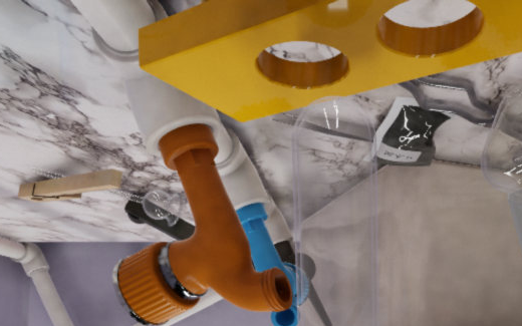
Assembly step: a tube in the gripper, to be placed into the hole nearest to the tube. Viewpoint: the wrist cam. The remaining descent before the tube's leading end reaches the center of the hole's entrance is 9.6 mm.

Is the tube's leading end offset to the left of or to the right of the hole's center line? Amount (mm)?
7.1 mm right
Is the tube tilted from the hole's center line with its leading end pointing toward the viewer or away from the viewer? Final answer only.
Toward
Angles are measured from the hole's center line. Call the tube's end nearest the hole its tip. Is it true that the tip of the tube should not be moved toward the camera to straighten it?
Yes
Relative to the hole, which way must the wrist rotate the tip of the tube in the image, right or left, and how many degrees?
Right, 2 degrees
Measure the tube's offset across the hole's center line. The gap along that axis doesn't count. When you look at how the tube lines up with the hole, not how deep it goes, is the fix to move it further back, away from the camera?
Yes
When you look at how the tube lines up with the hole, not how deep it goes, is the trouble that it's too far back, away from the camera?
No
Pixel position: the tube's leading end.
[333, 97]
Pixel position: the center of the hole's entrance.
[303, 67]
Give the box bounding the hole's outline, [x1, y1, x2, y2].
[256, 41, 348, 87]
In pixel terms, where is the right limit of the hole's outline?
[349, 68]
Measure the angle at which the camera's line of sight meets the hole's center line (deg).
63
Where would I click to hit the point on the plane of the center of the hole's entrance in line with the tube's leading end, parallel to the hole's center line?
[333, 56]
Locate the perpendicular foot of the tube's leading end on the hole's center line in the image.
[302, 106]
